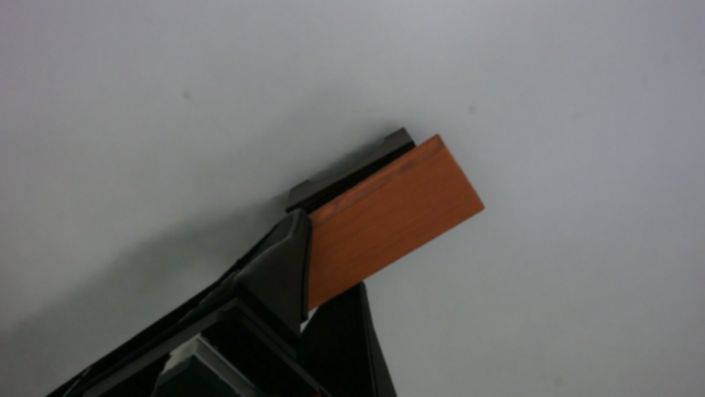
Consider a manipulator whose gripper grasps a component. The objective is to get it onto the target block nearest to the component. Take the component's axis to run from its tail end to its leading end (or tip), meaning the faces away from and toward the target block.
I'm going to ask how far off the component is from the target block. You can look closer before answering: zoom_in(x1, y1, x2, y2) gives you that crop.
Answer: zoom_in(180, 37, 540, 397)
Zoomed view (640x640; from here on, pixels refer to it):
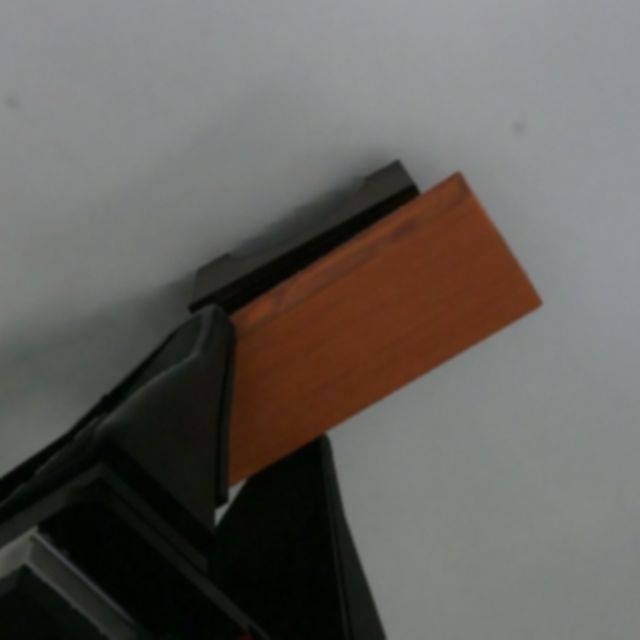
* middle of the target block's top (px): (329, 299)
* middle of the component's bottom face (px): (318, 330)
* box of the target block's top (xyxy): [184, 181, 474, 410]
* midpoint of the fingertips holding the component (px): (216, 401)
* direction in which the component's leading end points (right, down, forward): [-0.04, -0.46, 0.89]

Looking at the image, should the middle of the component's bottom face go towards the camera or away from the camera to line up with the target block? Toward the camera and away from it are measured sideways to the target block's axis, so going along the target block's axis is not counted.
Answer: towards

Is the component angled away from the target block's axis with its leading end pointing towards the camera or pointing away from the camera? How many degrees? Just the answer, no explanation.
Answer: towards, 8.9°

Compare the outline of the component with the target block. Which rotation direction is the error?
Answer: Counterclockwise

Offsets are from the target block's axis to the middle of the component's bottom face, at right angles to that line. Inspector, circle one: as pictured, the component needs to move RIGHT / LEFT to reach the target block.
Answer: Right
